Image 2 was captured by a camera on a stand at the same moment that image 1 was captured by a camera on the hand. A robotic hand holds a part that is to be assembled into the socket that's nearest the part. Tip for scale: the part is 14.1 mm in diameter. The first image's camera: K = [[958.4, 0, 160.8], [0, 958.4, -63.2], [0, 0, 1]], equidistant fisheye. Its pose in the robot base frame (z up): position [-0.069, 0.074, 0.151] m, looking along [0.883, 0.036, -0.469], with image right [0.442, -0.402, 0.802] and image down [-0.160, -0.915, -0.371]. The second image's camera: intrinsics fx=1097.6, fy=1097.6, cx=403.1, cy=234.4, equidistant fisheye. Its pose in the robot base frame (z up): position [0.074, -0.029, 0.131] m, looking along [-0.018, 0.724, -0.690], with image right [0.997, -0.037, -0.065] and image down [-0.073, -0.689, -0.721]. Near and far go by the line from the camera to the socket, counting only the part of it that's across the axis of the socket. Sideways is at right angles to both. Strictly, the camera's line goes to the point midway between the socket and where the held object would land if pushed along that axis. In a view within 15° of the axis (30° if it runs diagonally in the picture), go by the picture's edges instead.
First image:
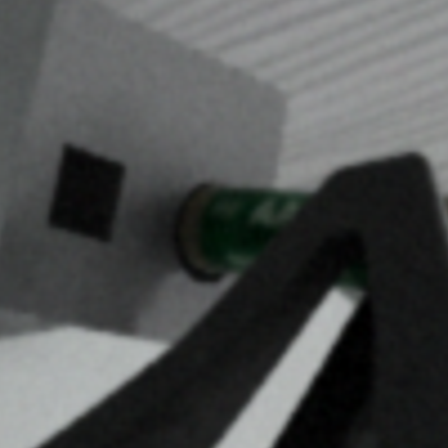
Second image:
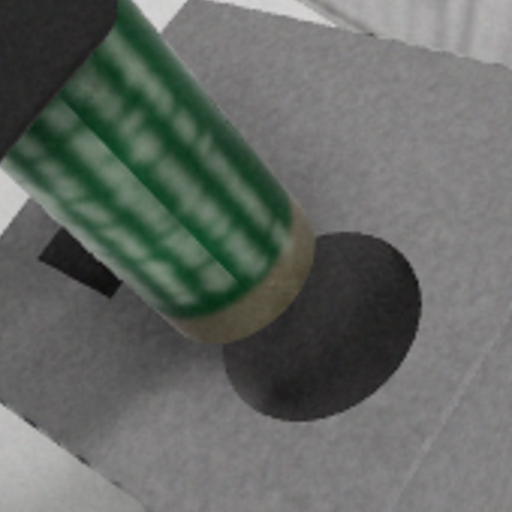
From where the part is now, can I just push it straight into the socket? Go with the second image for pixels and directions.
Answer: Not yet. Swing the part's back end 2 degrees to the right, pivoting on its leading end. Shift the part 2.0 mm to the right and 5.3 mm nearer to the camera. Then slide it straight in.
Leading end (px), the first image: (208, 228)
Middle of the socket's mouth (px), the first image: (211, 232)
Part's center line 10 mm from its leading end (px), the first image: (254, 232)
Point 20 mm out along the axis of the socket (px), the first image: (304, 238)
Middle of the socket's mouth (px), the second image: (318, 322)
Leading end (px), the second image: (242, 272)
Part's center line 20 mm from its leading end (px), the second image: (101, 123)
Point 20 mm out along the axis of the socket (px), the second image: (199, 177)
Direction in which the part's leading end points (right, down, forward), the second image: [0.39, 0.53, 0.75]
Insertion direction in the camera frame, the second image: [0.35, 0.55, 0.76]
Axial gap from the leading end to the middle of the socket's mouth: 4.7 mm
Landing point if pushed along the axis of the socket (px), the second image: (268, 301)
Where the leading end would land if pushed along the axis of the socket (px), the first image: (188, 226)
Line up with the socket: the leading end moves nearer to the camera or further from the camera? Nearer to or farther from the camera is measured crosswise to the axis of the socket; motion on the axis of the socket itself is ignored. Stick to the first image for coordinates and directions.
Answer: Further
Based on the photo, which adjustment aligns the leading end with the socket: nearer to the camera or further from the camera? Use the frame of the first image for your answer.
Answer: Further
